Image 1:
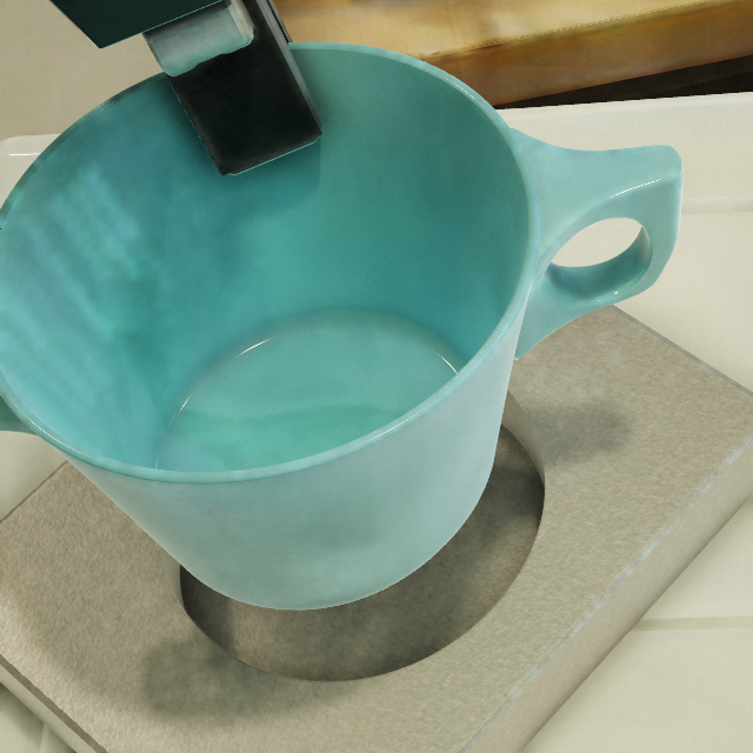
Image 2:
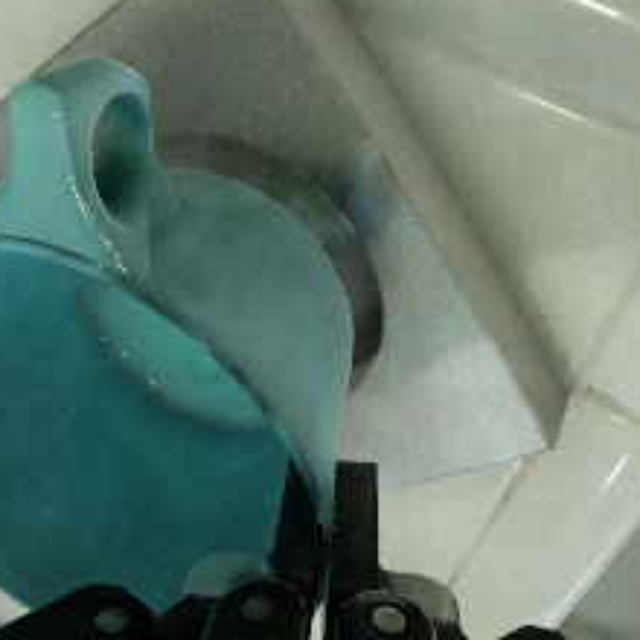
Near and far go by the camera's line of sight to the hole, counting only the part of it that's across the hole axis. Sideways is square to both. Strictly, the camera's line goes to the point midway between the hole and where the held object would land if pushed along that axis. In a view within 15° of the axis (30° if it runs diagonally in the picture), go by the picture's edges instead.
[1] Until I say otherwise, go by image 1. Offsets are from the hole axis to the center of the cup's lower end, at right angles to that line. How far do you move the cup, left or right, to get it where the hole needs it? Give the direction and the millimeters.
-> 2.8 mm right
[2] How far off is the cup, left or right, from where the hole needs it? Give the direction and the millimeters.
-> 2.8 mm left
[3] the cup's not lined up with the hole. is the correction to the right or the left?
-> to the right
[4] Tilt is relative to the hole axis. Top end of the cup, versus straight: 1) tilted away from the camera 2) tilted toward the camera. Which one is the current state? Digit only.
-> 1
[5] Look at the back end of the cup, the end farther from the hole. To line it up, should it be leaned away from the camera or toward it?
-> Toward it
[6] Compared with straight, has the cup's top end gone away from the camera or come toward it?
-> Away
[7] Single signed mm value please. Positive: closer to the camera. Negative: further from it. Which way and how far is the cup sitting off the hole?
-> -2.0
